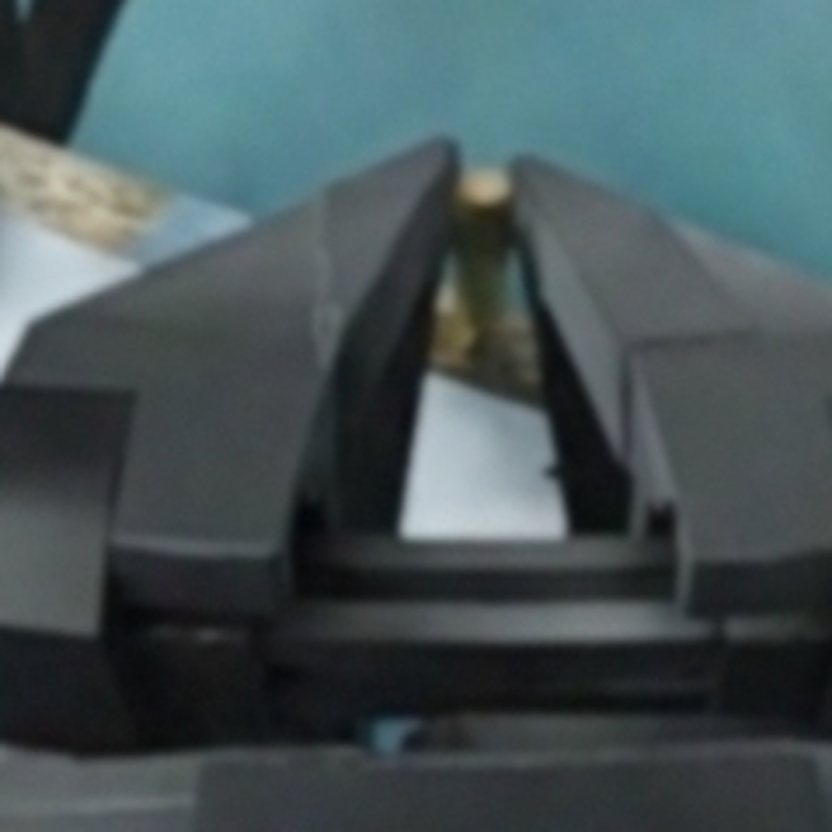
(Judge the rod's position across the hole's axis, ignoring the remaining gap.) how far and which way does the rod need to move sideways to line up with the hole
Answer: 4.8 mm left
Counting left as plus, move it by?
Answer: 4.8 mm
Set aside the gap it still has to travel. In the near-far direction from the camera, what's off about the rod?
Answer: It's too far from the camera.
